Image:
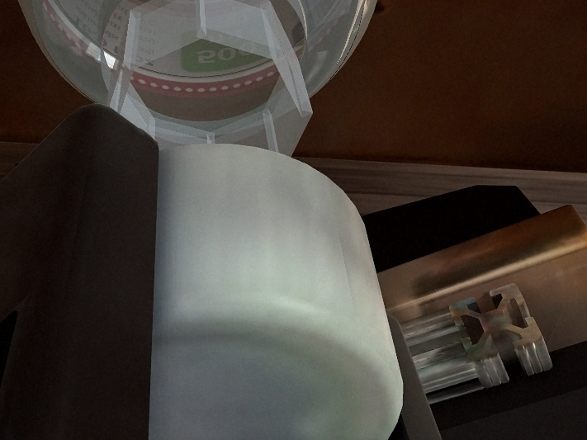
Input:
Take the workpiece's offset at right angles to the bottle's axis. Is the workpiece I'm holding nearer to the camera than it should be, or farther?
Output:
It's farther than it should be.
